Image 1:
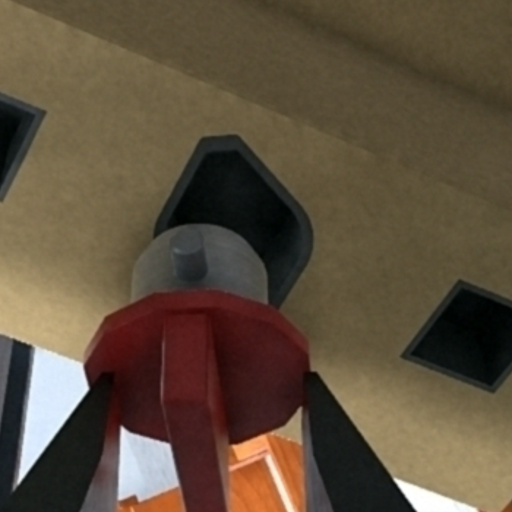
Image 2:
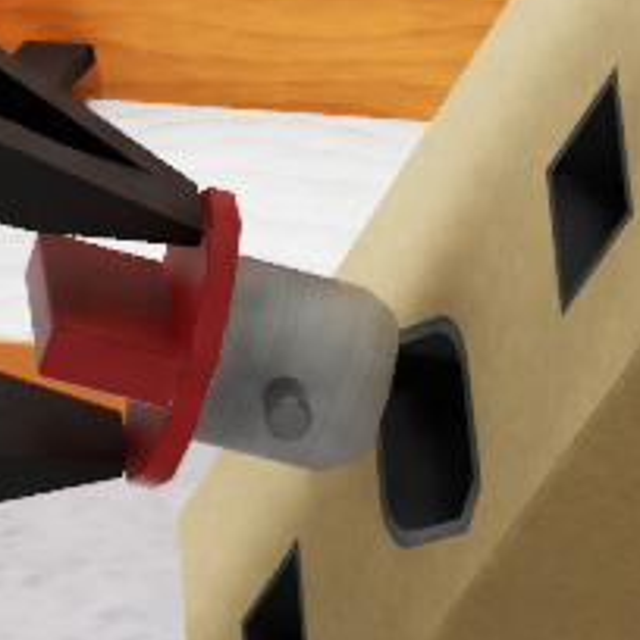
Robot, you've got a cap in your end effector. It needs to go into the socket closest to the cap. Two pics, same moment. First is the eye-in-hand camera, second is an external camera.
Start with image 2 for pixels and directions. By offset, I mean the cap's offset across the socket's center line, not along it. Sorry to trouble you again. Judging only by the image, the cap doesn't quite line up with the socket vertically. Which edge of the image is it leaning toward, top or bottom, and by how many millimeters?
Top, 3.2 mm
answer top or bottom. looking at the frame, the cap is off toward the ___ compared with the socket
top
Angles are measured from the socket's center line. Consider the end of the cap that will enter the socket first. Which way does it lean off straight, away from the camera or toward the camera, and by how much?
Toward the camera, 8°
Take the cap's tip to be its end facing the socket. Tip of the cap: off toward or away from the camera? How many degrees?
Toward, 8°
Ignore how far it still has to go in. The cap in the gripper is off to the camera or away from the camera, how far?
To the camera, 3.5 mm.
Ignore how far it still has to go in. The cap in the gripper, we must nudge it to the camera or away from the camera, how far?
Away from the camera, 3.5 mm.
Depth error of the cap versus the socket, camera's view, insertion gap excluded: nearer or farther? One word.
nearer
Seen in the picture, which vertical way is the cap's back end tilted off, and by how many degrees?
Up, 5°
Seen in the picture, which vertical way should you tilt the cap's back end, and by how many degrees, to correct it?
Down, 5°
